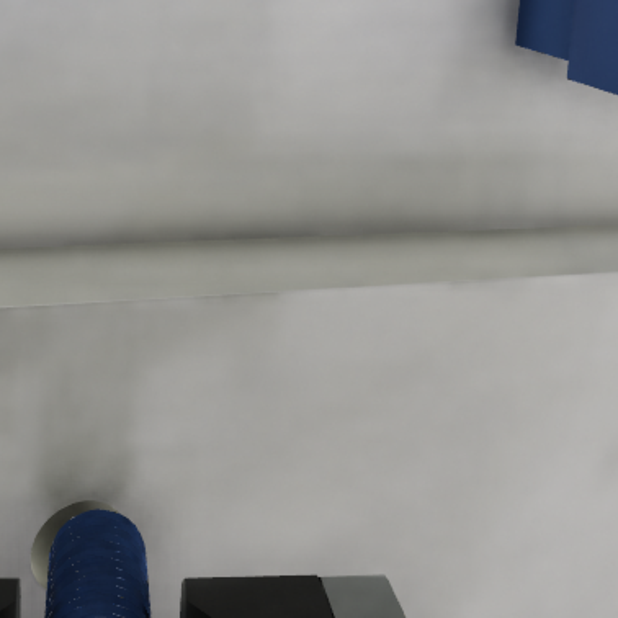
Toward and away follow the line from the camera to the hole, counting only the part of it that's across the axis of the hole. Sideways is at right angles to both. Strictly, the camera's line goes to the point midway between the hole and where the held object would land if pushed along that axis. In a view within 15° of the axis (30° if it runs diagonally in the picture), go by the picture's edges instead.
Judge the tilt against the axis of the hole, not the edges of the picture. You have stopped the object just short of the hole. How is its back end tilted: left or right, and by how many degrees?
Left, 13°
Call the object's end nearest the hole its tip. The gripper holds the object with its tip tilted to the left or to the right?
The tip is tilted to the right.
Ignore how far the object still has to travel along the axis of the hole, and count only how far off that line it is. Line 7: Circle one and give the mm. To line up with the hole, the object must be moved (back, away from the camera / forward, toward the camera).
Back, away from the camera, 2 mm
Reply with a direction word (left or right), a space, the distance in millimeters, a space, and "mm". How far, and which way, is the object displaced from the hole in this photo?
right 1 mm
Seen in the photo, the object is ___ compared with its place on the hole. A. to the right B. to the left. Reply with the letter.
A
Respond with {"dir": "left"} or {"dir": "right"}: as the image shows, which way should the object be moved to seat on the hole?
{"dir": "left"}
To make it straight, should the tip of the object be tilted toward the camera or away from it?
The tip should be tilted 14° toward the camera.
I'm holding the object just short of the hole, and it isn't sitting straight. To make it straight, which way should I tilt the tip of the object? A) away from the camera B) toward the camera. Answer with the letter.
B
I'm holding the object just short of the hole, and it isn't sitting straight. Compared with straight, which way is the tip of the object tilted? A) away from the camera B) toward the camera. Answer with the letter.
A
